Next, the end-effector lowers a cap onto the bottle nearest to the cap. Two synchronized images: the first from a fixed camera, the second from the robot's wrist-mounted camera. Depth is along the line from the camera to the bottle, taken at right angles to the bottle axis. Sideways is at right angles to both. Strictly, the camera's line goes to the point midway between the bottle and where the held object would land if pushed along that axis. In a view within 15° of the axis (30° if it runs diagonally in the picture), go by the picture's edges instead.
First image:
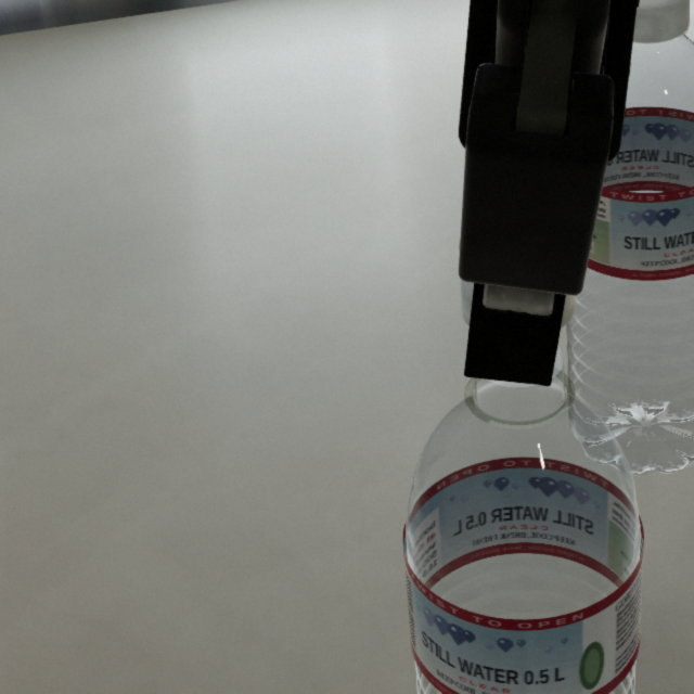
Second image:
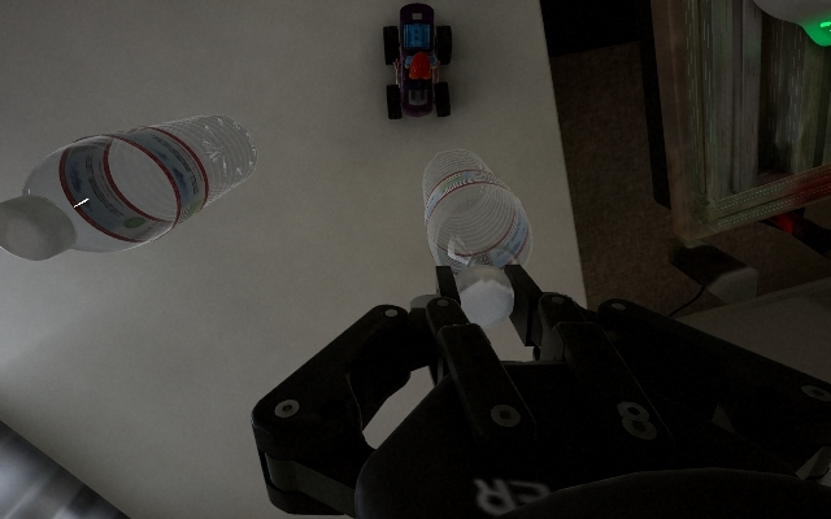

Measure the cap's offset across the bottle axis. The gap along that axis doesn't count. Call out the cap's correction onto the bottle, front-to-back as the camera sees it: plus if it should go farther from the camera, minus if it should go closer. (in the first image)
-10.3 mm

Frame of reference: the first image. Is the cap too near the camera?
No
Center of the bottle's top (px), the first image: [518, 360]
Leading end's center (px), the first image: [518, 309]
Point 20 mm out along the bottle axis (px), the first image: [516, 293]
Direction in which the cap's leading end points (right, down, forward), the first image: [0.10, 0.80, 0.59]
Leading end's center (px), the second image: [479, 290]
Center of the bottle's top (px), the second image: [497, 280]
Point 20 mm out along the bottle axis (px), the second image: [508, 303]
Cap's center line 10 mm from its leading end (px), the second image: [483, 303]
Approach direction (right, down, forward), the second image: [-0.01, -0.46, 0.89]
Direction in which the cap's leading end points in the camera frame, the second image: [-0.03, -0.47, 0.88]
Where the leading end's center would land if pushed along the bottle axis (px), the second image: [476, 281]
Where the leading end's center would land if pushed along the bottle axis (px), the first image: [518, 336]
